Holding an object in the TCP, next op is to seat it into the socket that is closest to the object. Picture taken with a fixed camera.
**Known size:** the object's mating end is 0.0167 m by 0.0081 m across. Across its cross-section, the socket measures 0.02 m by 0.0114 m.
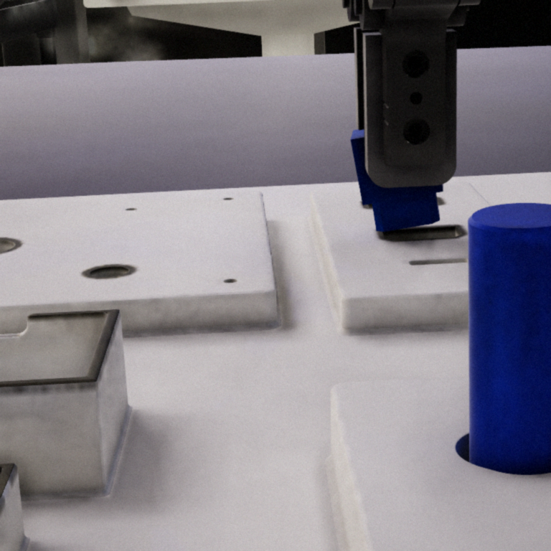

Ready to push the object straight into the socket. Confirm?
No. Tilt the object's back end 8.5° right and 2.1° away from the camera, pivoting on its leading end. Turn it 9.0° counterclockwise, as seen from its back end. Shift the object 3.5 mm right and 3.0 mm away from the camera. Then slide it straight in.

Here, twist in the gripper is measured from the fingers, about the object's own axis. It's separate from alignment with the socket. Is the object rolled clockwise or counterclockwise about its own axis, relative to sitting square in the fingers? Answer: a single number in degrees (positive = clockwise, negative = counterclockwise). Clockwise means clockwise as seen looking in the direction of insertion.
9.4

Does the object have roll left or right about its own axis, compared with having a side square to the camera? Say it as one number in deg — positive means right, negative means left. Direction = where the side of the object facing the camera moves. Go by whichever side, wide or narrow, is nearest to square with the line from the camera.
-3.1
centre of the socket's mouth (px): (421, 233)
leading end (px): (408, 224)
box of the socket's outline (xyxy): [382, 226, 460, 240]
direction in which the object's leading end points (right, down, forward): [0.19, 0.94, 0.29]
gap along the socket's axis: 3.3 mm
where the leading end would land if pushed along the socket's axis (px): (408, 236)
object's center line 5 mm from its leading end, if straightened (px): (407, 205)
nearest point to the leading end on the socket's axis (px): (421, 221)
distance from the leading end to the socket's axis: 4.6 mm
